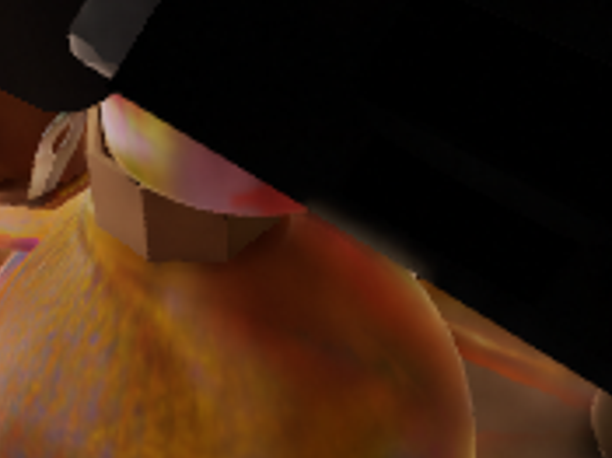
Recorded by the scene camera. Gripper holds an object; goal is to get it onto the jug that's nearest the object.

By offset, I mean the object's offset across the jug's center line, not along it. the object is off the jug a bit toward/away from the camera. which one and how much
toward, 16 mm

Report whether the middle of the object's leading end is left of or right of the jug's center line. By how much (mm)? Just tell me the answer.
Right, 9 mm

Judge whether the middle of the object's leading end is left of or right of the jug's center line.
Right
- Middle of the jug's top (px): [178, 123]
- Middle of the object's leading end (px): [243, 125]
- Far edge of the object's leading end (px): [236, 47]
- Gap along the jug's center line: 13 mm
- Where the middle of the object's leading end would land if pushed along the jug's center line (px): [244, 196]
